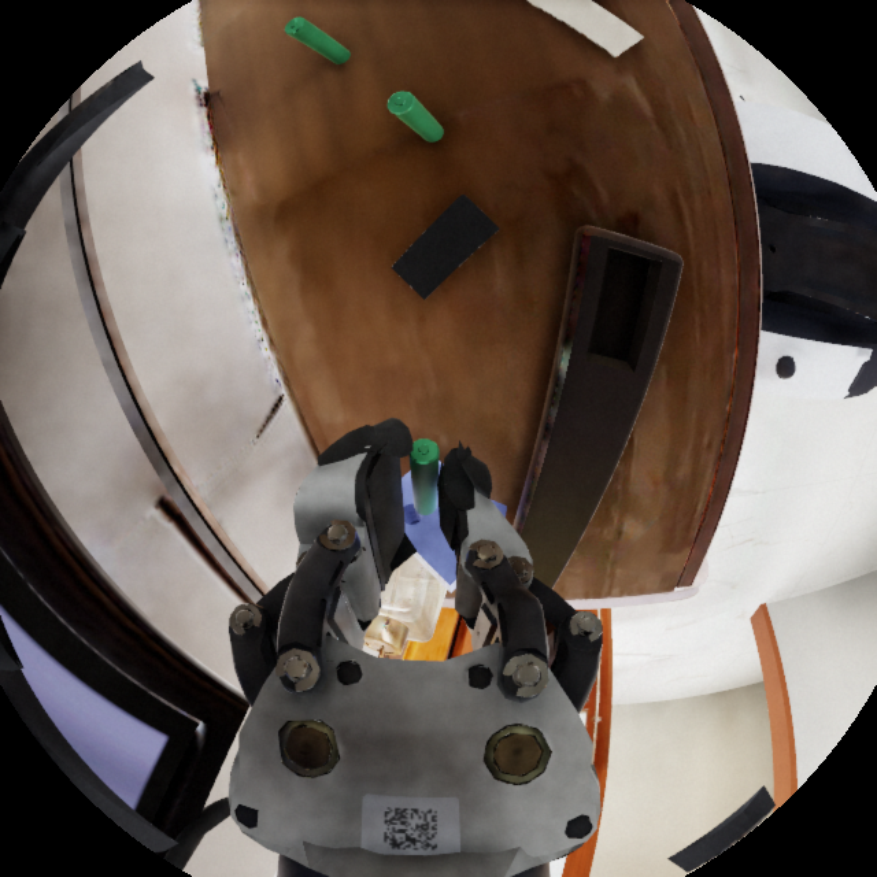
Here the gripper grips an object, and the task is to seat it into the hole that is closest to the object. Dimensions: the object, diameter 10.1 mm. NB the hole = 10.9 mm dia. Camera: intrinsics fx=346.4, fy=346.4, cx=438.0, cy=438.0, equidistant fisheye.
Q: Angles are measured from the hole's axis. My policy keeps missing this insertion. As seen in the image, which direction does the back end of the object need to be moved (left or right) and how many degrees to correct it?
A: Left, 5 degrees
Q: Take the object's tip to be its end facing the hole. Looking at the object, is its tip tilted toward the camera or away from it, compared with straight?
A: toward
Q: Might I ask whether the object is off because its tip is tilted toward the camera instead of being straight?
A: Yes
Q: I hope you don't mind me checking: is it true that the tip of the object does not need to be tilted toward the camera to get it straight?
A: Yes
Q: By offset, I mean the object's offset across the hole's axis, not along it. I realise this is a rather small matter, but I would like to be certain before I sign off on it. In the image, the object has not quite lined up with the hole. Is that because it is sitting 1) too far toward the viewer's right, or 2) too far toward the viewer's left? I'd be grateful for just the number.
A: 1
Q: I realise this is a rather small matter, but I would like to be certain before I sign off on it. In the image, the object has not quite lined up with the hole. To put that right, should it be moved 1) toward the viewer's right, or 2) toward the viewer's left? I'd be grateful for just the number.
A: 2
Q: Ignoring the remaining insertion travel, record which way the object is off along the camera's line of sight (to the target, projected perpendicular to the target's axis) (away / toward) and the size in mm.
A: Toward, 4.4 mm
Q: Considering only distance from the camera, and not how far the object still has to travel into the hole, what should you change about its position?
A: Move it farther from the camera
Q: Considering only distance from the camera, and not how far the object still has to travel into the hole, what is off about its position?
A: It is too close to the camera
